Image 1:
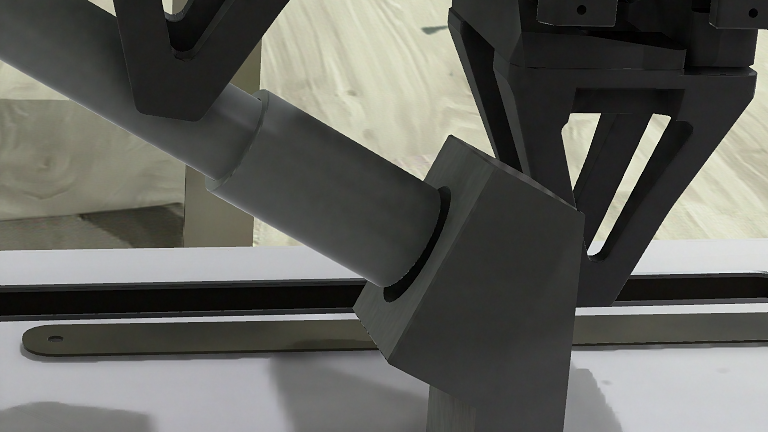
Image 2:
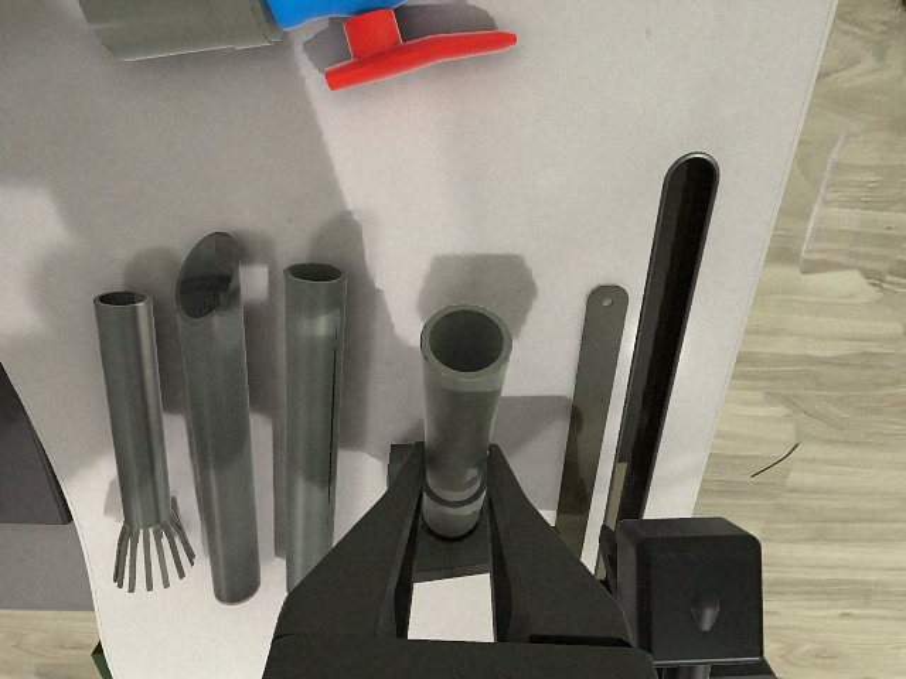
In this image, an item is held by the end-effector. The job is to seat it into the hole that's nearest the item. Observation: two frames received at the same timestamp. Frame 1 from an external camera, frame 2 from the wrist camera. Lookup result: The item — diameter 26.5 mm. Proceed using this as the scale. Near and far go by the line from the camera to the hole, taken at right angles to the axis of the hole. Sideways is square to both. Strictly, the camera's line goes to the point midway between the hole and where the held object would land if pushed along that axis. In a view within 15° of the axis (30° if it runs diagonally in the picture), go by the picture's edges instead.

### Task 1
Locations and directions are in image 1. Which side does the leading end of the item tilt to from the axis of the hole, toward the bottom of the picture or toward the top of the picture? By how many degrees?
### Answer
down, 2 deg

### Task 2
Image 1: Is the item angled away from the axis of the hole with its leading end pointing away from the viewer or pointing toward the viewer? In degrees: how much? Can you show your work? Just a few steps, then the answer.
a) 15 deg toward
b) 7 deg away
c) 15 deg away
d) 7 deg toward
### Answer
Leading end at x=407, y=237
50 mm back along its center line: x=228, y=135
If it were straight, that would be at x=220, y=138
The difference has a component of 3.7 px toward the viewer
At about 0.65 px/mm, that's 3.7 / 0.65 = 5.7 mm
Its tail end leans asin(5.7 / 50) = 7° that way, so its leading end points away from the viewer
=> b
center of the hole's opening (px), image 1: x=416, y=244
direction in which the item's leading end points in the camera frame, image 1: [0.81, 0.47, 0.35]
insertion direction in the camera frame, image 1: [0.86, 0.45, 0.24]
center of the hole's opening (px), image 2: x=449, y=507
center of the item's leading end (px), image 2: x=451, y=506
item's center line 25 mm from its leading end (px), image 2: x=452, y=490
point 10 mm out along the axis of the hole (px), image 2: x=452, y=500
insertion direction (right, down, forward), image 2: [-0.13, 0.60, 0.79]
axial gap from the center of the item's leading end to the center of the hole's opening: 2.6 mm
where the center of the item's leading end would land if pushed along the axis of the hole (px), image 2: x=450, y=508
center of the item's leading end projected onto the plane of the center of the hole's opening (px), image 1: x=417, y=242

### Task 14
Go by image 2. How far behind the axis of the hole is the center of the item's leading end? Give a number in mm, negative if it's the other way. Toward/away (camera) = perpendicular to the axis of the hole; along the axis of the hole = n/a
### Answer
-0.2
